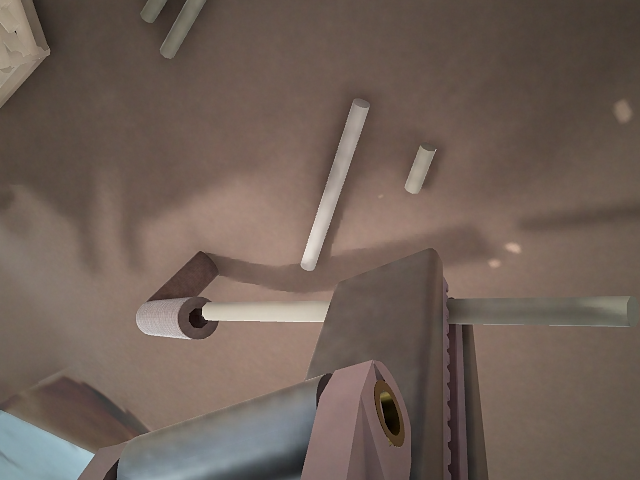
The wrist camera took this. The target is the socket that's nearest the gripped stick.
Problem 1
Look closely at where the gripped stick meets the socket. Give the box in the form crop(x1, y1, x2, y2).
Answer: crop(190, 260, 310, 380)
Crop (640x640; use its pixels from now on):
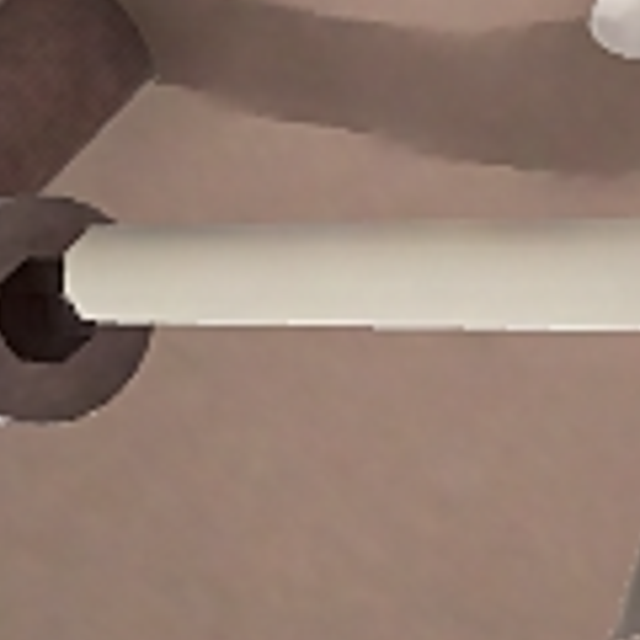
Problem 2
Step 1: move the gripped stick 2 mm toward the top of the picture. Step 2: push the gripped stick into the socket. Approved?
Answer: Not yet. That move goes the wrong way. Tilt the gripped stick's back end 19° to the near side, pivoting on its leading end. Move the gripped stick 2 mm toward the bottom of the picture. Then push it straight in.
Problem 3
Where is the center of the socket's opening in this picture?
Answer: [45, 310]
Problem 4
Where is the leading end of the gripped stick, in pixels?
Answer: [103, 274]
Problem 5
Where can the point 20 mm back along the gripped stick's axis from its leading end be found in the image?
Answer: [381, 274]
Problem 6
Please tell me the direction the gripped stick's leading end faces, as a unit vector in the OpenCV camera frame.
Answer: [-0.69, 0.07, 0.72]
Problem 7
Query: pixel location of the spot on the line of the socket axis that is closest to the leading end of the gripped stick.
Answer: [102, 310]
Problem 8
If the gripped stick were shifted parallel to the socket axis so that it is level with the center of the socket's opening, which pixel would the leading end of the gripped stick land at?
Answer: [46, 275]
